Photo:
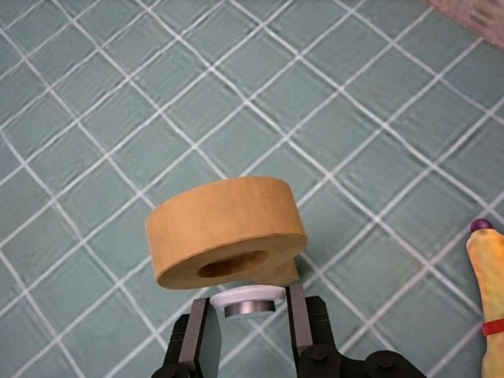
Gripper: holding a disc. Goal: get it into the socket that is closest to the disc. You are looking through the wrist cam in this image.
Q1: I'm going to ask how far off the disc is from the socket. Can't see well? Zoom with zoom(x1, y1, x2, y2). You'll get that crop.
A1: zoom(160, 190, 320, 350)
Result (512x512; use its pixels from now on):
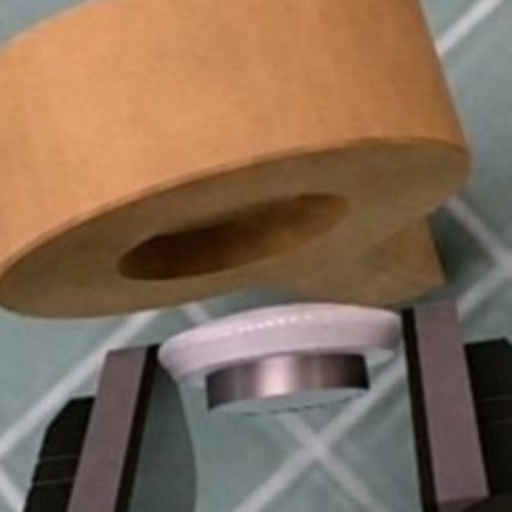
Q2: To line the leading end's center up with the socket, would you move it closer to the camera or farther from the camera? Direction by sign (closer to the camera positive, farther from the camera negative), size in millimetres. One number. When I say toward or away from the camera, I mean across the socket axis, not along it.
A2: -10.8
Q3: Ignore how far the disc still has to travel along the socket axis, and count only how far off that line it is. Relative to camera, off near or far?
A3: Near
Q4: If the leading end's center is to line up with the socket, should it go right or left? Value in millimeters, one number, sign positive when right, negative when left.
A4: -2.8
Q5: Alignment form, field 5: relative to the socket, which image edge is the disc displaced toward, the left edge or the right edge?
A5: Right edge
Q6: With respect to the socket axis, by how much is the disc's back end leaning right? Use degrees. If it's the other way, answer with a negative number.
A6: -9
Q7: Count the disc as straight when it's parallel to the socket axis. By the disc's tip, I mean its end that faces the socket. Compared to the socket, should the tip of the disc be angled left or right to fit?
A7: Left.
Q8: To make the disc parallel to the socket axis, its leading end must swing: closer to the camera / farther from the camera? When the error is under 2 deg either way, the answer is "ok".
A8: ok
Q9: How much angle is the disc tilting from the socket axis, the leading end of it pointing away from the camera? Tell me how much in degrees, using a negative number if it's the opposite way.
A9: -1
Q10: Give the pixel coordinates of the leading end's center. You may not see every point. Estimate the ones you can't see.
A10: (278, 310)
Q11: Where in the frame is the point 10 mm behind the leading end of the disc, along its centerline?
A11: (288, 396)
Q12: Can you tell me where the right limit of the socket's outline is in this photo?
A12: (353, 205)
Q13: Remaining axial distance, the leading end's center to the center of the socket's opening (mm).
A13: 12.5 mm
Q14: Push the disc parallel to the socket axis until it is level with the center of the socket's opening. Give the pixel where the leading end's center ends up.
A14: (252, 212)
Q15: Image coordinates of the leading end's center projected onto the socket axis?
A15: (261, 332)
